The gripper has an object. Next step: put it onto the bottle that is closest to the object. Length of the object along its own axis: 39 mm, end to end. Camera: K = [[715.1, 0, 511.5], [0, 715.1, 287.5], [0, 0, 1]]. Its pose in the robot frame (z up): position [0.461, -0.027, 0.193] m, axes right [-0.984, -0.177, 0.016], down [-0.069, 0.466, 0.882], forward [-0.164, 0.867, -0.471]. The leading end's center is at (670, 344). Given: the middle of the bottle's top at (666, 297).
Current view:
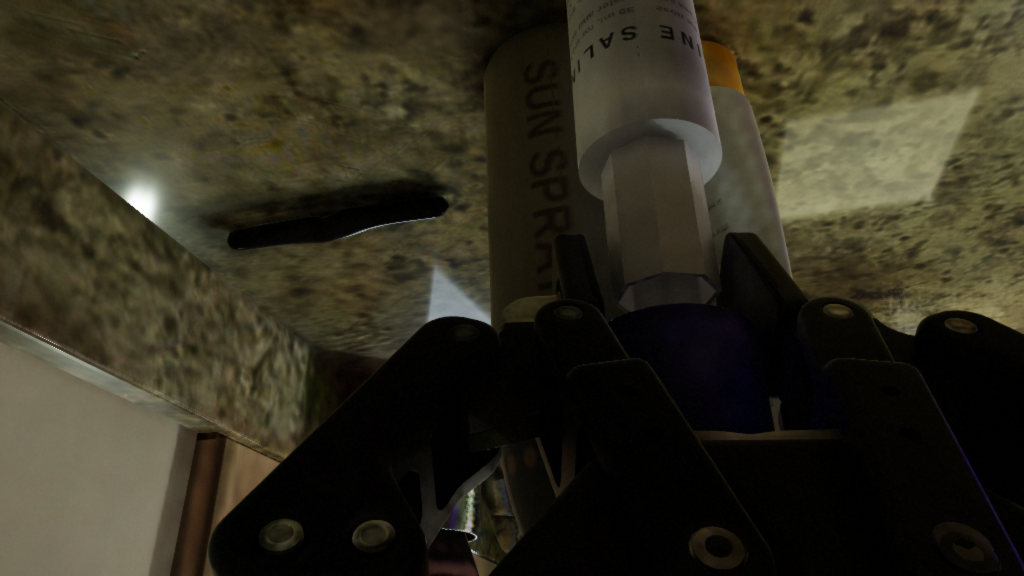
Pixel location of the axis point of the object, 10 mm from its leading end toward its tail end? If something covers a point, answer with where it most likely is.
(675, 387)
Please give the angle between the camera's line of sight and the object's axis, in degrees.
63
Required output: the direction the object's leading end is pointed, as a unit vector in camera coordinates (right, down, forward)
[0.00, -0.84, 0.54]
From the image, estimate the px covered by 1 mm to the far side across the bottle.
2.0
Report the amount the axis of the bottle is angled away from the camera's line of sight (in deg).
64
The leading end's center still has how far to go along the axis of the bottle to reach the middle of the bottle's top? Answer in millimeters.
12.2 mm
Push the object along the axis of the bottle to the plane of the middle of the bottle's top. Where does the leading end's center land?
(663, 293)
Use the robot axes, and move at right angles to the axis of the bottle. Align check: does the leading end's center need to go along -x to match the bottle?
yes
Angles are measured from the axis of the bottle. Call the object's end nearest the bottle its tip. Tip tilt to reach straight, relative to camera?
5° toward the camera.
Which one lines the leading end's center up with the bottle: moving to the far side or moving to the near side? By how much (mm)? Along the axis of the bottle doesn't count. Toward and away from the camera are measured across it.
2.0 mm to the far side
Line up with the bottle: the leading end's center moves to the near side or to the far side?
far side
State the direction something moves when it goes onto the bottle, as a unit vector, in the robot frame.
[0.00, 0.00, -1.00]
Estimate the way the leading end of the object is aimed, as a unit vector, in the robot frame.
[-0.03, 0.07, -1.00]
